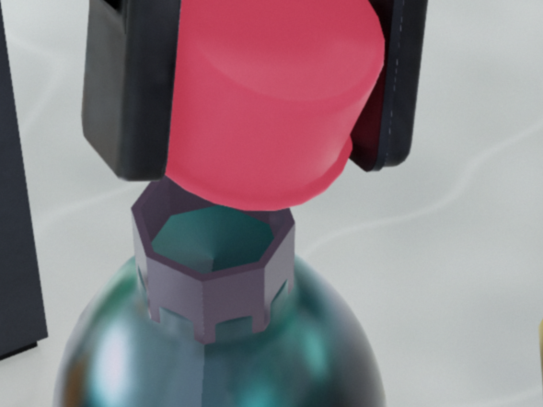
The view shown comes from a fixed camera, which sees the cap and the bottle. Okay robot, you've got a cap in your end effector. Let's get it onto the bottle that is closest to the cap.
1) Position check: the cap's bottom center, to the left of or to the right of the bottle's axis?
right
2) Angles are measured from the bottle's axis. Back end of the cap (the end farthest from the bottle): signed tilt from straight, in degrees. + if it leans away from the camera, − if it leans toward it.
-3°
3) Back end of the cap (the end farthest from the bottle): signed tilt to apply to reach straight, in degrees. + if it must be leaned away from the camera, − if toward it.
3°
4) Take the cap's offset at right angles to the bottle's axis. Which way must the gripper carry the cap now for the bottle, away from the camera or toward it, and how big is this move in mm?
Away from the camera, 9.2 mm.
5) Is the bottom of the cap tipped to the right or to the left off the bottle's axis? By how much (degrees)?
15° left
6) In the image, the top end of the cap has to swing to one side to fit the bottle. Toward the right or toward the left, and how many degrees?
Toward the left, 15°
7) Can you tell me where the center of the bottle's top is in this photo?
(211, 214)
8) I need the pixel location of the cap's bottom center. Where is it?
(238, 116)
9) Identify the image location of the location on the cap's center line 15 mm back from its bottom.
(267, 49)
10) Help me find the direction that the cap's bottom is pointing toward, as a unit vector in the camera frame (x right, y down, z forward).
[-0.20, 0.60, 0.78]
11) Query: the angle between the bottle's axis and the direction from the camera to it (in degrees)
38
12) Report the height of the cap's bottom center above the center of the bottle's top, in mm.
33.7
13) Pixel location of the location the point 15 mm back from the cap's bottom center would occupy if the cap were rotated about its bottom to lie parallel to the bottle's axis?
(238, 43)
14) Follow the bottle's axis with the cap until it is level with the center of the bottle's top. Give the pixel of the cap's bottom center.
(238, 261)
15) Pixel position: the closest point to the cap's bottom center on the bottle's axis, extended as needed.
(208, 69)
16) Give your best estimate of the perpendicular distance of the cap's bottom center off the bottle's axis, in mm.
10.1
